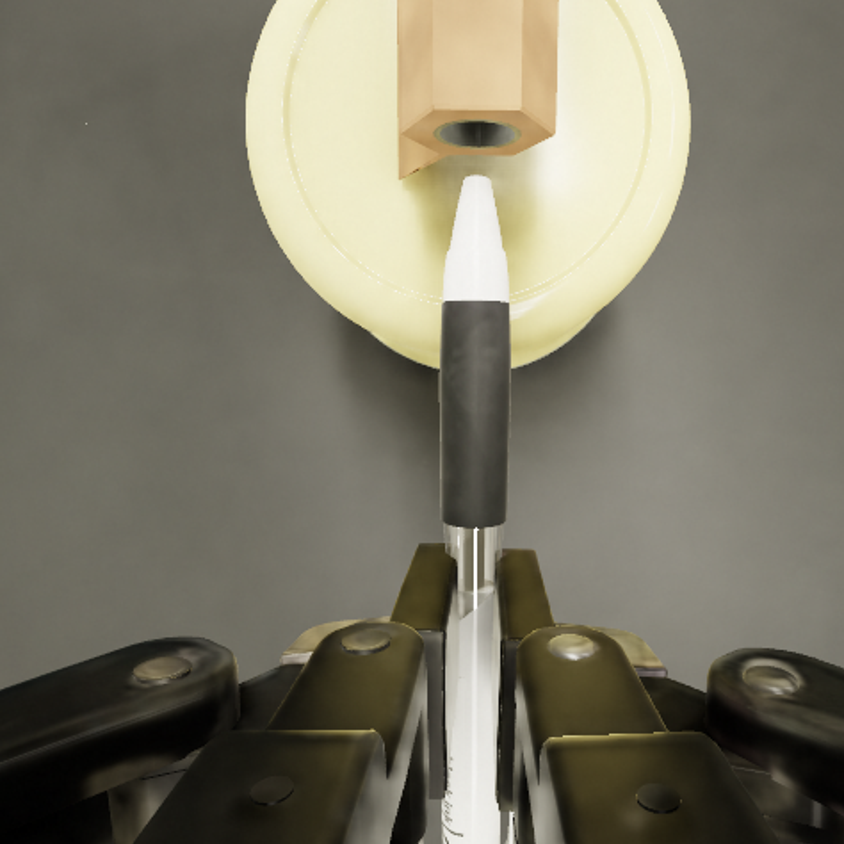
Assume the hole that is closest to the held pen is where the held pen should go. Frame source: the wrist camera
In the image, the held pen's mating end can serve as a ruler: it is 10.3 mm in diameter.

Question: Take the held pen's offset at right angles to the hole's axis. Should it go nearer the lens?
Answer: Yes
